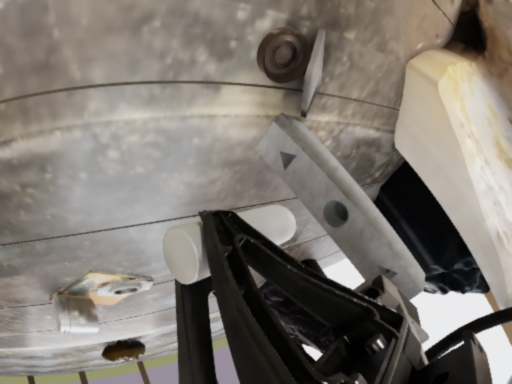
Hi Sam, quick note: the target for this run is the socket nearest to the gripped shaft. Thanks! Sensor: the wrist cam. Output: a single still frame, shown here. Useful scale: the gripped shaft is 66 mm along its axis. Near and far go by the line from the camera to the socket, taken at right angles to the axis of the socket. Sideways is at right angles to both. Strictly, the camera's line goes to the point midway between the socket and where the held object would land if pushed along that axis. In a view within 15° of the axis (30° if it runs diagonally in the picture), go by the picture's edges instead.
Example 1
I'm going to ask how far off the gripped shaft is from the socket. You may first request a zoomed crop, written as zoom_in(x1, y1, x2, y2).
zoom_in(140, 90, 390, 340)
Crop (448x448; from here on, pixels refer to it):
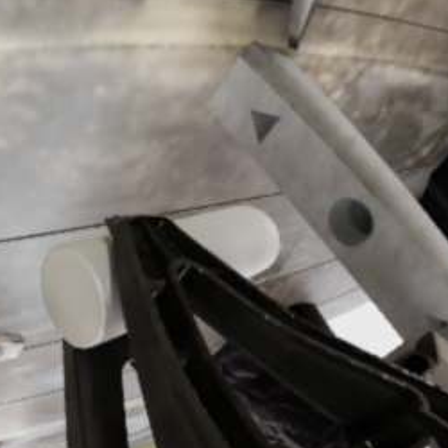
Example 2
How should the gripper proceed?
Tilt the gripped shaft's rear end 6° farther from the camera, pivoting on its leading end. Shift the gripped shaft 7.2 mm down in the image. Then slide it straight in.
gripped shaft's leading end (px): (249, 238)
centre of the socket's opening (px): (349, 221)
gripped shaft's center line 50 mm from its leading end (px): (133, 275)
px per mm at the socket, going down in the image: 2.3
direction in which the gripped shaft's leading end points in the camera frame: [0.55, -0.05, 0.83]
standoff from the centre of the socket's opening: 73.4 mm
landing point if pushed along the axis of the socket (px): (344, 206)
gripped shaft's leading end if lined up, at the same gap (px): (258, 261)
